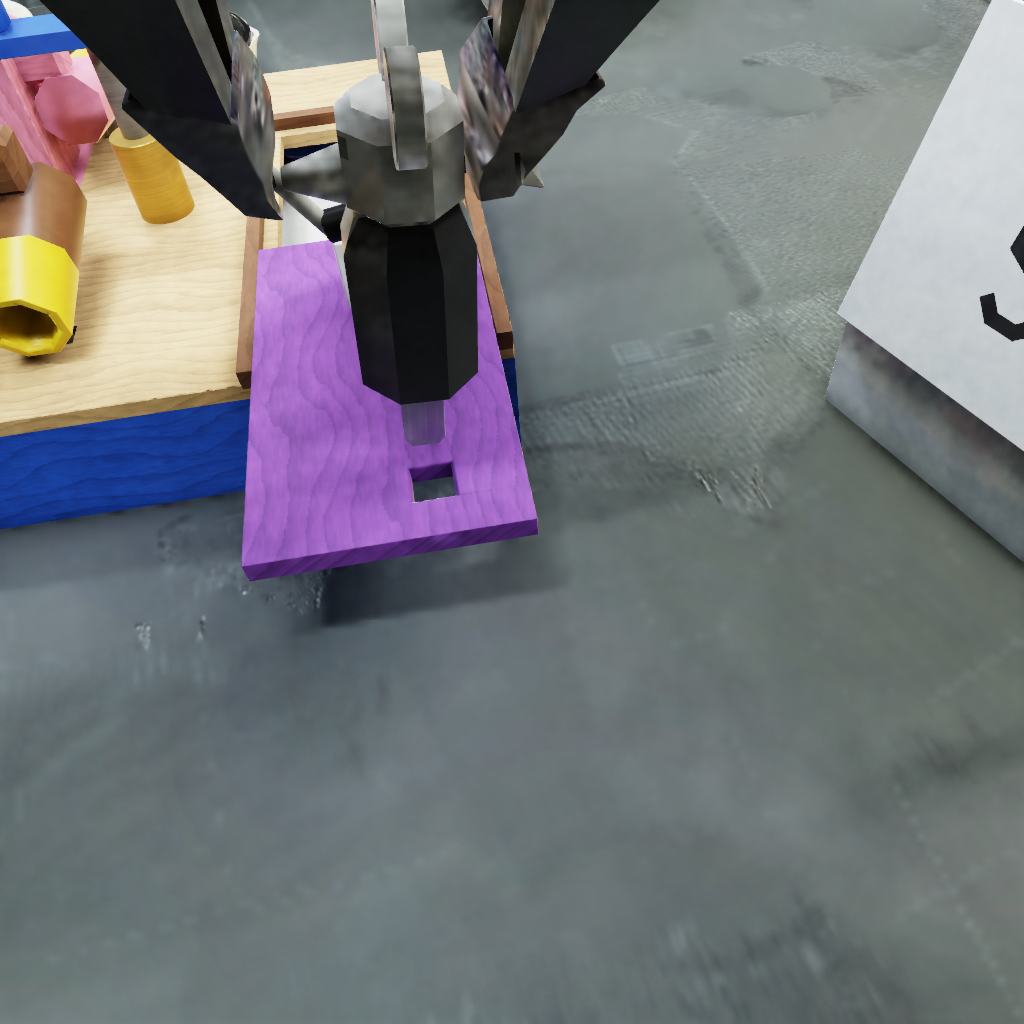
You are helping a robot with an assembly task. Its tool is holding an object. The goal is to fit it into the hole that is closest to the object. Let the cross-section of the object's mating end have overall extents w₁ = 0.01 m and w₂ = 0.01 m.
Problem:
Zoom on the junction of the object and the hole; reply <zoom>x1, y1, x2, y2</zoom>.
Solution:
<zoom>310, 290, 570, 550</zoom>
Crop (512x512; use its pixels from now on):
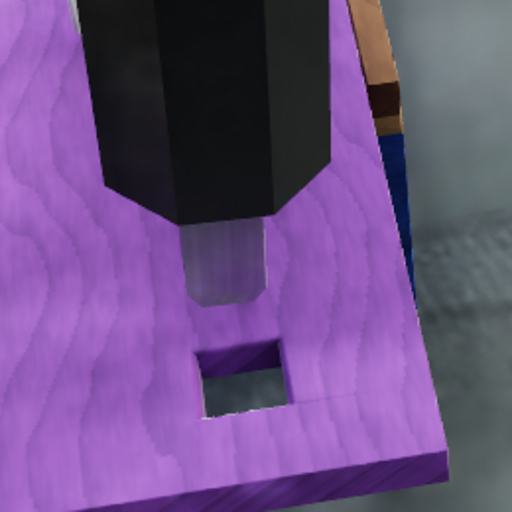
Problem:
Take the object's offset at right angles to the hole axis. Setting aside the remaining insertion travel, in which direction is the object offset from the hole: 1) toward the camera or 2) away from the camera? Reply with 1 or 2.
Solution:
2
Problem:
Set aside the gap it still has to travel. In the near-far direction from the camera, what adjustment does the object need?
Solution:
Move it nearer the camera.
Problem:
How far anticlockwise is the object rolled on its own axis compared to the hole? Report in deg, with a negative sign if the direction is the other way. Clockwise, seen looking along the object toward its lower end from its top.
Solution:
1
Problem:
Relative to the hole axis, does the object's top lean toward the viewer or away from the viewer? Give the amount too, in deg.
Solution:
Toward, 3°
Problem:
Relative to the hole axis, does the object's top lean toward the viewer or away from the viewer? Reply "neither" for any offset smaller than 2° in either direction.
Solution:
Toward
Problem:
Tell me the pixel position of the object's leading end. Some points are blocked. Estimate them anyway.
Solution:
(225, 285)
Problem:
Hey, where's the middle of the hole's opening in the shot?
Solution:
(240, 375)
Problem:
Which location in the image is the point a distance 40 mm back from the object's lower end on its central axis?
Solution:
(204, 33)
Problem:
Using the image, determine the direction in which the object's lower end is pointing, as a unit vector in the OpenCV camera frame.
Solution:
[-0.02, 0.61, 0.79]
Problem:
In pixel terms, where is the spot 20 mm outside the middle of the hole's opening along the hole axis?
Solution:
(218, 266)
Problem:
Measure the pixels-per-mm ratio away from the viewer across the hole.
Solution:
5.6
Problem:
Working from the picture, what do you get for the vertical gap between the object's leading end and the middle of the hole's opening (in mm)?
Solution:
12.2 mm
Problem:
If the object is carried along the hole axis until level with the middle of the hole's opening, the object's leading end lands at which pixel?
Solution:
(238, 349)
